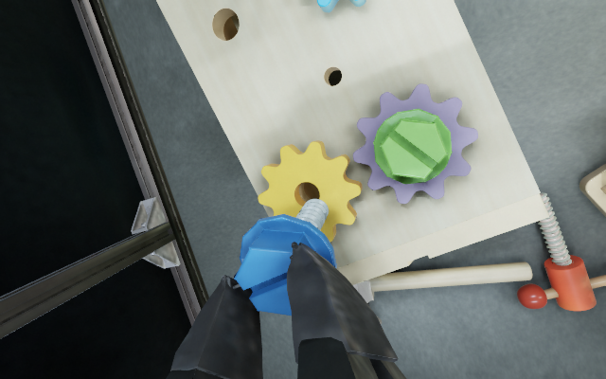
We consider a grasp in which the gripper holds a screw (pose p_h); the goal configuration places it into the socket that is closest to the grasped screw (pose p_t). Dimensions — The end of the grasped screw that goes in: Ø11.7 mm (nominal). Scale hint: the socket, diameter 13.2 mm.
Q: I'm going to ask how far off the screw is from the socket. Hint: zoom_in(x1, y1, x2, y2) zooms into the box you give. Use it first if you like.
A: zoom_in(270, 170, 390, 290)
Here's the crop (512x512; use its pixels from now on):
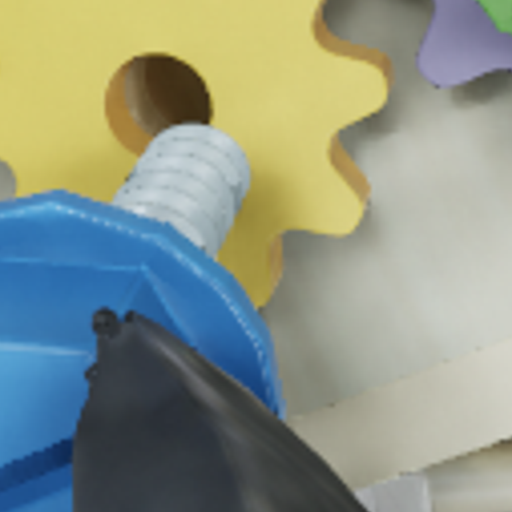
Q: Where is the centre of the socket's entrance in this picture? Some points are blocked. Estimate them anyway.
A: (157, 108)
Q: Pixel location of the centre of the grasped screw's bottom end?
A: (205, 168)
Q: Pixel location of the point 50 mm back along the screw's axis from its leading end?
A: (58, 428)
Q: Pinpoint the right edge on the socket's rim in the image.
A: (212, 111)
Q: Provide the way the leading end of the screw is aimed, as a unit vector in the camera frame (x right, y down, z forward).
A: [0.26, -0.34, 0.90]
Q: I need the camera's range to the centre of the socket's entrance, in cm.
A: 16.7 cm
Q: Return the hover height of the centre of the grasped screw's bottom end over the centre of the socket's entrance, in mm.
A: 15 mm
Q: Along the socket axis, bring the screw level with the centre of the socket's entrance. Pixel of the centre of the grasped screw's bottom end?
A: (232, 134)
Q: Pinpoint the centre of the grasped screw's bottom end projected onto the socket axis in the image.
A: (123, 138)
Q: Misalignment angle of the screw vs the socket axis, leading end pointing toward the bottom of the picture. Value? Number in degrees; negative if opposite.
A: -8.0
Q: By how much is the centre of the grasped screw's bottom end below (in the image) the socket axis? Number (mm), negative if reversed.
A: 3
